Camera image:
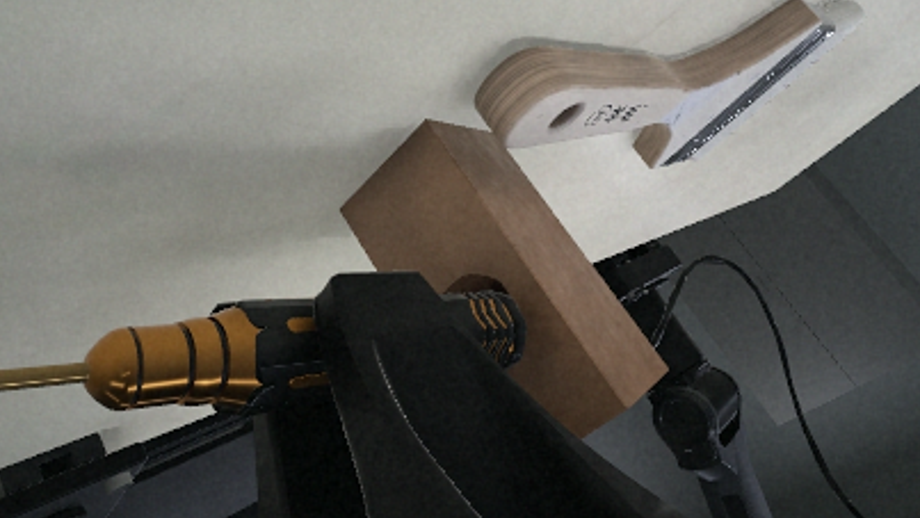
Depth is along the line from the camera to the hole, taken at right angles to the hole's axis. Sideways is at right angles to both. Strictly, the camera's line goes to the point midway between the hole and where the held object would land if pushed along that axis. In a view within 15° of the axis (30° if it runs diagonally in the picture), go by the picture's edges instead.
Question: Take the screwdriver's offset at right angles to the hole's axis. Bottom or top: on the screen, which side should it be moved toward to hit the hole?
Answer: top

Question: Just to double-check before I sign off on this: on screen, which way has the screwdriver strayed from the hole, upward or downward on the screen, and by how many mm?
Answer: Downward, 4 mm

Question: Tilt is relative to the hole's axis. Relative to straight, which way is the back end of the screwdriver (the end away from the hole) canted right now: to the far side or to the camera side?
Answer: Far side

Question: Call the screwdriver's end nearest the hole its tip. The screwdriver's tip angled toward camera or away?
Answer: toward

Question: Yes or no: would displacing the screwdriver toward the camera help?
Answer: No

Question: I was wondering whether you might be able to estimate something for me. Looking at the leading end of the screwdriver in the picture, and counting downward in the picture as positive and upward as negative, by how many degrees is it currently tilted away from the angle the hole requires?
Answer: +9°
